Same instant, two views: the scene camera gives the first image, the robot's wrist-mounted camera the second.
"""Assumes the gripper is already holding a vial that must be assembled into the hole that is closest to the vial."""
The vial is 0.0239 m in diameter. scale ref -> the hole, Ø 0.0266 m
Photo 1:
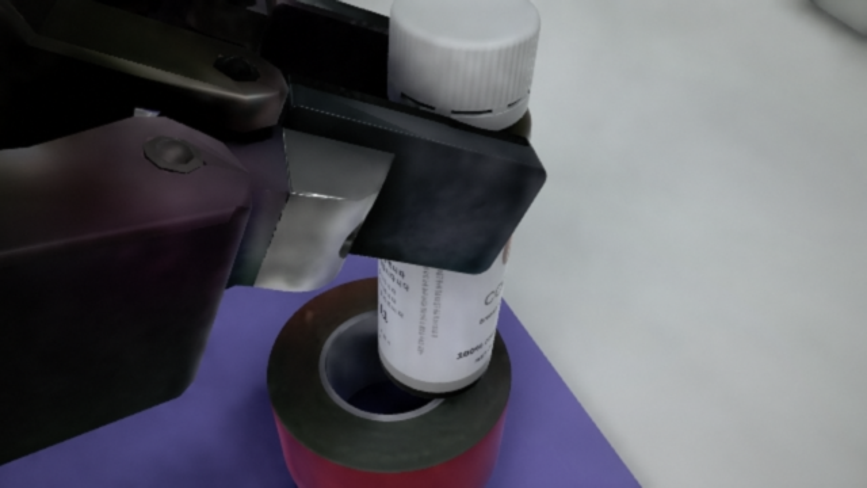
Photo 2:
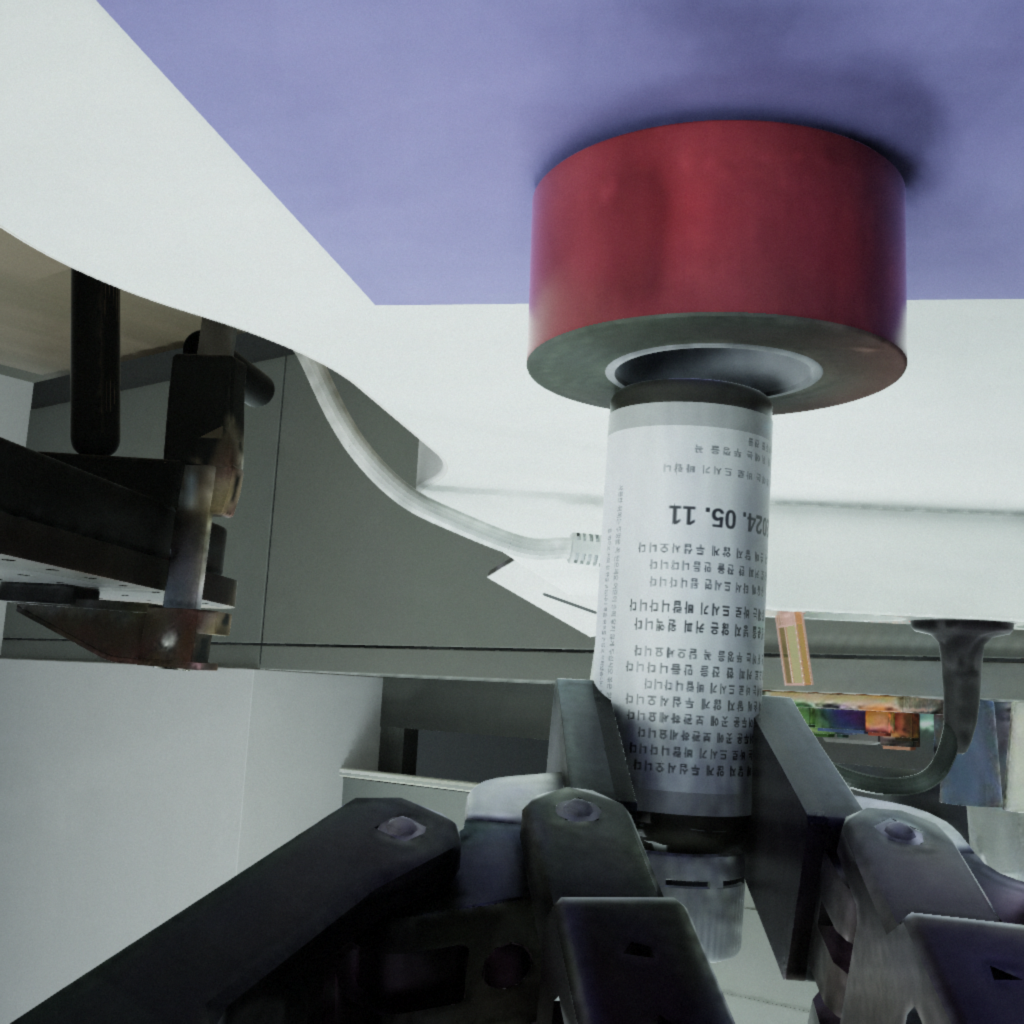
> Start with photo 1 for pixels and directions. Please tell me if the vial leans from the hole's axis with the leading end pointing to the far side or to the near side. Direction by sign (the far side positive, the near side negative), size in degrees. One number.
1
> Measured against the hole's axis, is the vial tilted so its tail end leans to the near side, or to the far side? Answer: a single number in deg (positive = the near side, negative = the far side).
1
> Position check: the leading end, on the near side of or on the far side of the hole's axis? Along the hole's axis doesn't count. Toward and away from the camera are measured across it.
far side
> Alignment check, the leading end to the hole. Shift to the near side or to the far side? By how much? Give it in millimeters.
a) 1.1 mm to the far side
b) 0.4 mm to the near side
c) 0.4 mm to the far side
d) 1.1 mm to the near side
d
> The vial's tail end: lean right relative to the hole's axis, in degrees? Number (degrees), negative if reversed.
1
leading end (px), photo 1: (434, 355)
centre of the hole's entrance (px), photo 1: (389, 360)
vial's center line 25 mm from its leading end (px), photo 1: (441, 275)
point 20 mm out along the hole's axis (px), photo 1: (388, 296)
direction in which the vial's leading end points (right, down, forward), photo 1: [-0.06, 0.72, 0.69]
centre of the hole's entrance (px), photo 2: (712, 375)
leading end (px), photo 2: (691, 395)
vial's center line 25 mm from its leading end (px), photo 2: (682, 564)
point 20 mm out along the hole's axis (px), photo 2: (708, 517)
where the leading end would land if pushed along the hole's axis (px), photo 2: (691, 392)
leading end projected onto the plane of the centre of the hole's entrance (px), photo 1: (433, 357)
